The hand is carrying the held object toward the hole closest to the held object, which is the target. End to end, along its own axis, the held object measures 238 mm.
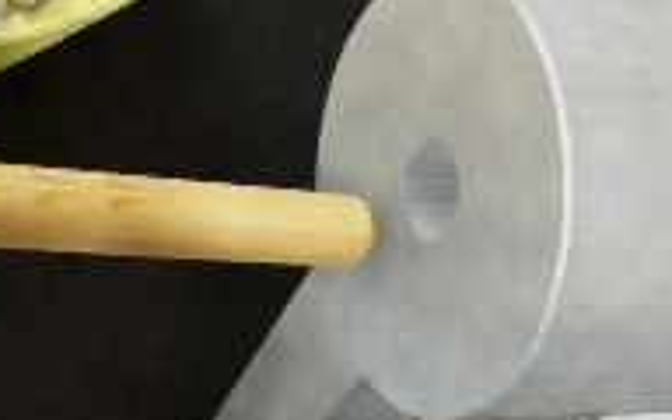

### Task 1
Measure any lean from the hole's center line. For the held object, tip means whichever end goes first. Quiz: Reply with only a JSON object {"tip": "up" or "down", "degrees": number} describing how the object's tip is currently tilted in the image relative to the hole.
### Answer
{"tip": "down", "degrees": 3.7}
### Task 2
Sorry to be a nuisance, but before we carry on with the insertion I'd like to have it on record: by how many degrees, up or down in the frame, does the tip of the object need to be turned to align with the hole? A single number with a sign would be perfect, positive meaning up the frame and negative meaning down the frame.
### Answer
+3.7°
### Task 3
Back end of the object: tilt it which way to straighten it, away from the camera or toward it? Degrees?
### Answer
Away from the camera, 4.9°
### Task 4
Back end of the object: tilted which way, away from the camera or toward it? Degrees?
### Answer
Toward the camera, 4.9°
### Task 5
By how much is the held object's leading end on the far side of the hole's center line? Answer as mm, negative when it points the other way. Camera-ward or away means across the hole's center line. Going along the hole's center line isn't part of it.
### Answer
-2.5
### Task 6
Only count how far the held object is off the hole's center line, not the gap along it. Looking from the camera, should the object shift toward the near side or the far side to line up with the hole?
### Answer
Far side
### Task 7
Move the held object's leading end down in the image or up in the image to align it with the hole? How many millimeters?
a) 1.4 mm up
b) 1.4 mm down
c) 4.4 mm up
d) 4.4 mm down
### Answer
c
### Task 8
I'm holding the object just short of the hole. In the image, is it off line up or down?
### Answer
down
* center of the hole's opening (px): (431, 189)
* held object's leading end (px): (357, 232)
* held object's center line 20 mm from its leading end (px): (191, 219)
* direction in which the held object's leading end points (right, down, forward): [0.77, 0.12, 0.62]
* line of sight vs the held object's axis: 54.0 deg
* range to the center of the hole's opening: 27.5 cm
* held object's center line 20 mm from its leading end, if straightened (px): (181, 232)
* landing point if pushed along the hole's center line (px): (444, 231)
